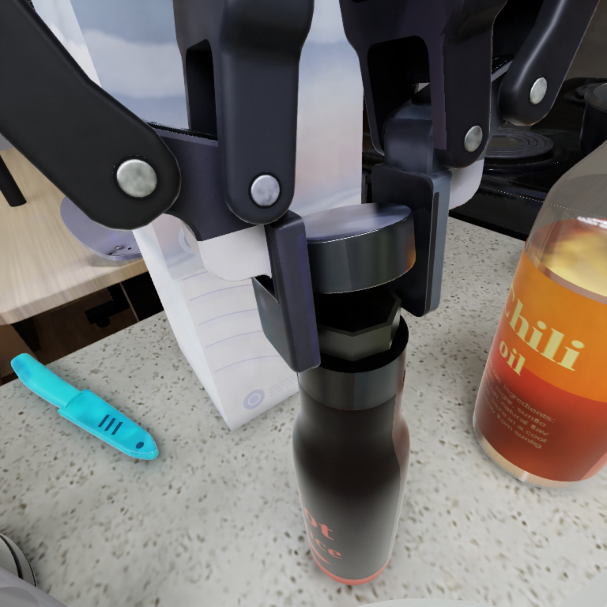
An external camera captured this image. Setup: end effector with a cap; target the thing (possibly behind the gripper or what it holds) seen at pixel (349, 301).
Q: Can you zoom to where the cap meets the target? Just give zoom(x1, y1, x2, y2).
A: zoom(230, 210, 430, 410)
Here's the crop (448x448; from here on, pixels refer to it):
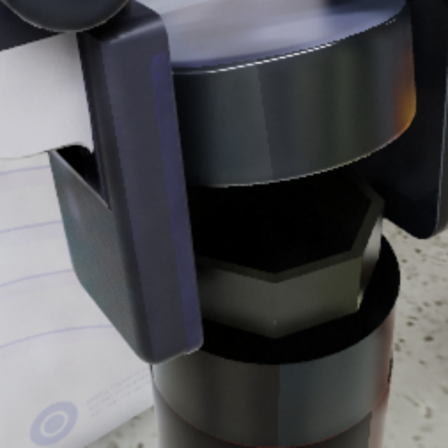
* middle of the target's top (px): (268, 204)
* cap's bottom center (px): (264, 128)
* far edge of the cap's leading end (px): (268, 86)
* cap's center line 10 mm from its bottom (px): (251, 40)
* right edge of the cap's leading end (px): (414, 108)
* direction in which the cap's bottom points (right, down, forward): [0.18, 0.90, 0.40]
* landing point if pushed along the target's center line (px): (264, 206)

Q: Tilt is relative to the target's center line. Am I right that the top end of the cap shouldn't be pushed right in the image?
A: No

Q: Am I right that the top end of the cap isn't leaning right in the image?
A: Yes

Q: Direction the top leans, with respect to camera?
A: Away from the camera.

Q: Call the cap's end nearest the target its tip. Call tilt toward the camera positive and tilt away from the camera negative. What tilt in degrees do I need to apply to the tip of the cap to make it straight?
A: -13.3°

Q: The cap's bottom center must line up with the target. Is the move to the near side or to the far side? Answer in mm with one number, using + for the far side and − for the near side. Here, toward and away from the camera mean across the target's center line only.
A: 0.3

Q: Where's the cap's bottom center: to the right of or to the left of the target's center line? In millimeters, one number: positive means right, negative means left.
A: -0.4
